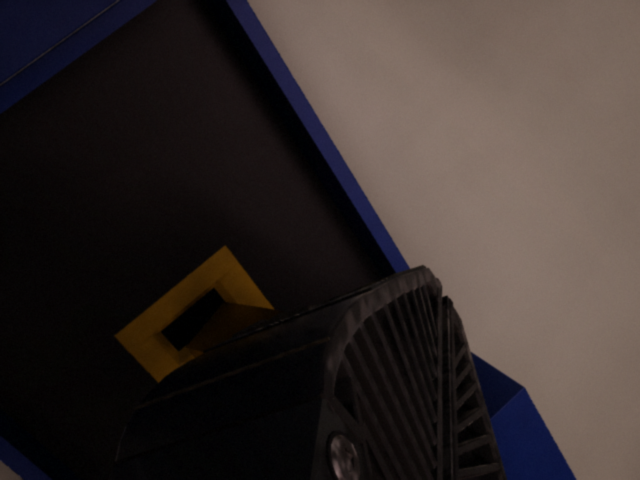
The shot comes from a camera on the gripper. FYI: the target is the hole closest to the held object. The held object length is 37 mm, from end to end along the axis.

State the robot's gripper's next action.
Tilt the held object's back end 15.6° to the left and 13.0° toward the bottom of the picture, pivoting on its leading end. Shift the held object 1.5 mm to the left and 0.8 mm toward the top of the picture. Then slide it straight in.

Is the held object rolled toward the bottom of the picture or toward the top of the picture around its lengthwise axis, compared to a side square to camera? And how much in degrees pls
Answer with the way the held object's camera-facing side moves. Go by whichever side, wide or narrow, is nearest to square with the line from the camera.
Up, 32.9°
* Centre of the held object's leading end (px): [212, 332]
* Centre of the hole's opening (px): [198, 322]
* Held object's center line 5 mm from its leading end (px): [227, 335]
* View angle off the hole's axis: 28.8°
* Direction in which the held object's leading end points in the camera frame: [-0.66, -0.01, 0.75]
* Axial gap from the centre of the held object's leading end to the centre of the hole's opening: 3.4 mm
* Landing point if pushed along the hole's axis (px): [206, 325]
